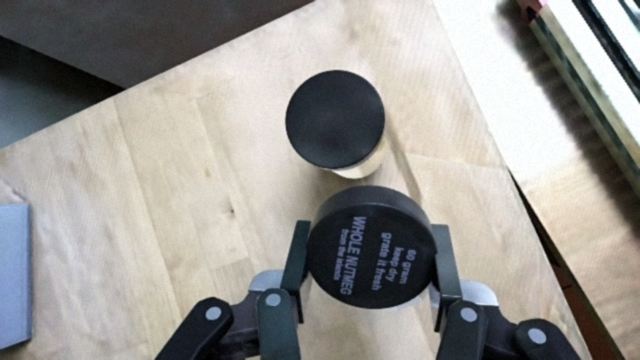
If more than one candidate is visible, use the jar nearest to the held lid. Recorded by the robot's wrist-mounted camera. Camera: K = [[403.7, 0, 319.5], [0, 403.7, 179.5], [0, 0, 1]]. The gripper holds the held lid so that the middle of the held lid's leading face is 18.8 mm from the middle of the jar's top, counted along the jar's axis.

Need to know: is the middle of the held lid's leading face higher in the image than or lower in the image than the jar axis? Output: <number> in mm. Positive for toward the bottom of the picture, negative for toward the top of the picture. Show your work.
Leading end at (370, 239), jar at (389, 260)
Gap along the axis ≈ 18.8 mm
Pushed straight on, it lands at (372, 236)
Its miss has a component of 24.1 px toward the top of the picture
Scale that way ≈ 2.23 px/mm
Offset = 24.1 / 2.23 = 10.8 mm
Answer: -10.8

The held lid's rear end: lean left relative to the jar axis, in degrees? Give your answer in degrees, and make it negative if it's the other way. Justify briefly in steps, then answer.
Leading end at (370, 239)
10 mm back along its center line: (370, 254)
If it were straight, that would be at (368, 241)
The difference has a component of 1.3 px right
At about 2.61 px/mm, that's 1.3 / 2.61 = 0.5 mm
Its rear end leans asin(0.5 / 10) = 3° that way, so its leading end points left
Answer: -3

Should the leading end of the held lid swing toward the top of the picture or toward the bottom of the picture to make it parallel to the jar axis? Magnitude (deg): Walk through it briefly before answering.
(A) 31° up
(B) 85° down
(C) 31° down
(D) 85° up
Leading end at (370, 239)
10 mm back along its center line: (370, 254)
If it were straight, that would be at (368, 241)
The difference has a component of 13.3 px toward the bottom of the picture
At about 2.62 px/mm, that's 13.3 / 2.62 = 5.1 mm
Its rear end leans asin(5.1 / 10) = 31° that way, so its leading end points toward the top of the picture
Answer: C
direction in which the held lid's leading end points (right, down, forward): [0.11, -0.45, 0.89]
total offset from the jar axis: 13.0 mm
